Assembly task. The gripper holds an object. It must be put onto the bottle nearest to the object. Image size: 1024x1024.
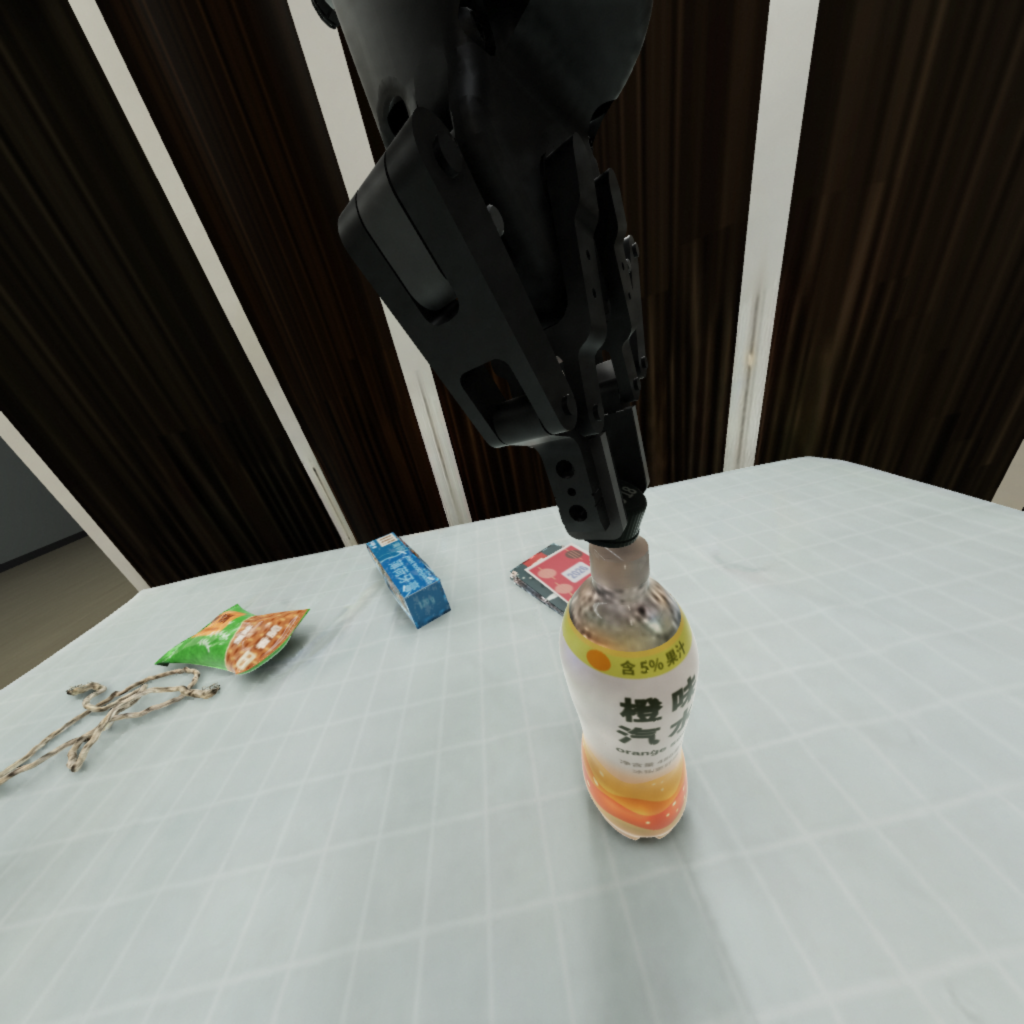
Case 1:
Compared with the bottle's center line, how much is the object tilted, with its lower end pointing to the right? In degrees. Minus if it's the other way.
-17

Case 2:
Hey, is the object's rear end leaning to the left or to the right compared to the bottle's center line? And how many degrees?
17° right

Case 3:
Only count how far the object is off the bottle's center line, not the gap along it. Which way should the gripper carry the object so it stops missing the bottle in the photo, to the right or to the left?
It should carry it to the right.

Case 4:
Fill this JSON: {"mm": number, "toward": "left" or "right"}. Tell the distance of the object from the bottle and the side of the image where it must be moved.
{"mm": 6, "toward": "right"}

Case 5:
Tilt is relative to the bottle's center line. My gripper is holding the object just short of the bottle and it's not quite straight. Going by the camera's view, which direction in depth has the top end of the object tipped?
Toward the camera

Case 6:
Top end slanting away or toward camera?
toward
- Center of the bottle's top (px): (617, 545)
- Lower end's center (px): (601, 524)
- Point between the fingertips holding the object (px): (609, 497)
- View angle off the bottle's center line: 56°
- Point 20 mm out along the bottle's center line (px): (615, 505)
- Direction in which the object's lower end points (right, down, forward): [-0.08, 0.81, 0.58]
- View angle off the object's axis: 55°
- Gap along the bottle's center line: 10 mm
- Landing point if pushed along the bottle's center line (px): (603, 543)
